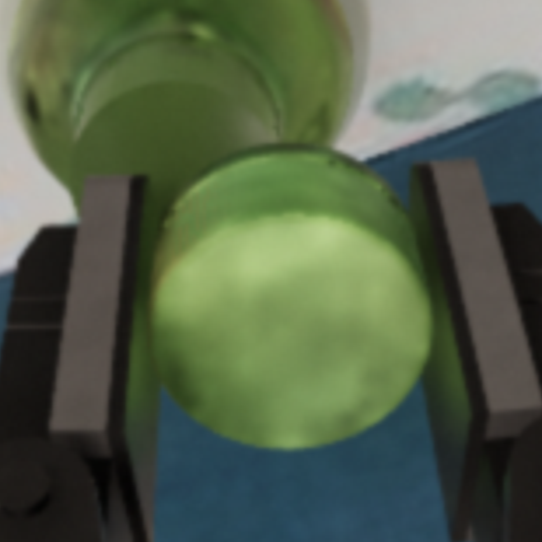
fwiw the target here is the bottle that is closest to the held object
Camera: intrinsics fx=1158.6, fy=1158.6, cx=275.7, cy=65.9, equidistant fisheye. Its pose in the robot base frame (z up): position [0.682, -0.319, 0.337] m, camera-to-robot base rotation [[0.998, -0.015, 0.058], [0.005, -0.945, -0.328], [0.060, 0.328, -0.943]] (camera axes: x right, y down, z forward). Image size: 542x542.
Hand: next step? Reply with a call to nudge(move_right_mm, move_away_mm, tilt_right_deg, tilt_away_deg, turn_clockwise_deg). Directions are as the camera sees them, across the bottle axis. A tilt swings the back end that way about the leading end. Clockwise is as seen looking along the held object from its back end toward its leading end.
nudge(-12.5, -7.4, 2, 0, 0)
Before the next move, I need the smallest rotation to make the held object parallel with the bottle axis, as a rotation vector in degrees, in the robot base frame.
[0, 2, 0]
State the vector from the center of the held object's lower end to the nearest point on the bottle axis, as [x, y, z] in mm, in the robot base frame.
[-12.7, 6.9, 0.0]
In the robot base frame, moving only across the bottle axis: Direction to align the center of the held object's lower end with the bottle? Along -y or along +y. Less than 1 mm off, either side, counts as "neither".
+y
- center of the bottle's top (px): (174, 182)
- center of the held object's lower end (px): (285, 262)
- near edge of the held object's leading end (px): (282, 141)
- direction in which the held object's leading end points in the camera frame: [-0.02, -0.33, 0.94]
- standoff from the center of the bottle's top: 7.5 mm
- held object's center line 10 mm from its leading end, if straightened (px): (292, 306)
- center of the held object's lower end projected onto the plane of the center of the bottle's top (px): (281, 232)
